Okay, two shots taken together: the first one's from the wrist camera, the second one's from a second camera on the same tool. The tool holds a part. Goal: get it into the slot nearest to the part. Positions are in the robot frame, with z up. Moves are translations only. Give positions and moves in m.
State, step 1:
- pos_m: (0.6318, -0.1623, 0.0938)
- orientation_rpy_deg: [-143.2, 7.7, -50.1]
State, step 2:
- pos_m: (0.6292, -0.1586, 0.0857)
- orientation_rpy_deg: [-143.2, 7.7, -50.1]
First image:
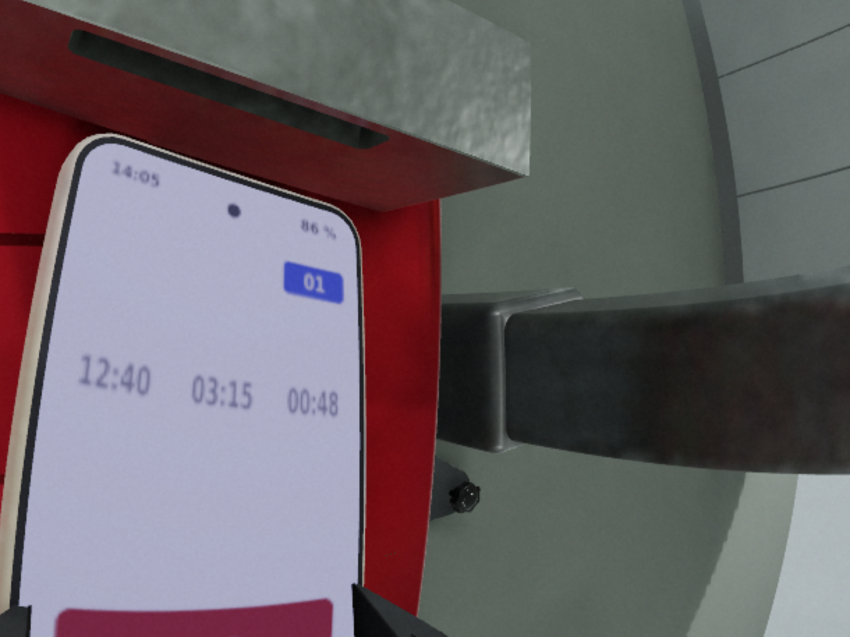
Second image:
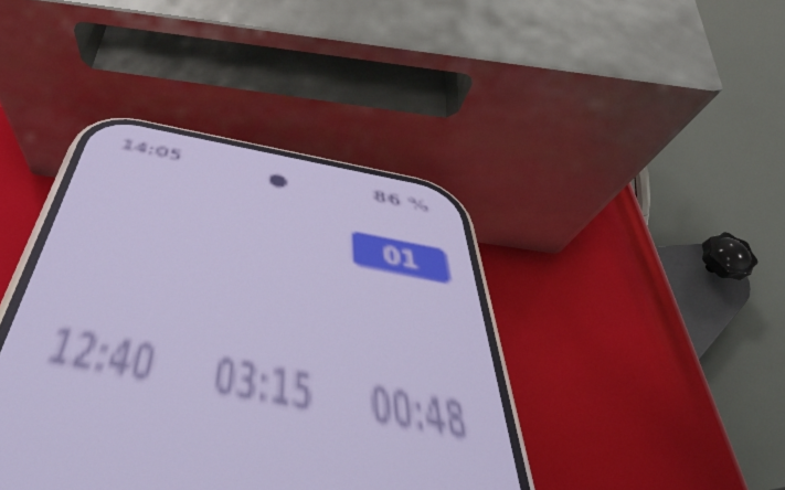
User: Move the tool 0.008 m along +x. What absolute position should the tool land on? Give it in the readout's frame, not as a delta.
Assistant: (0.6372, -0.1586, 0.0857)
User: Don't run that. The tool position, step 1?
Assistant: (0.6318, -0.1623, 0.0938)
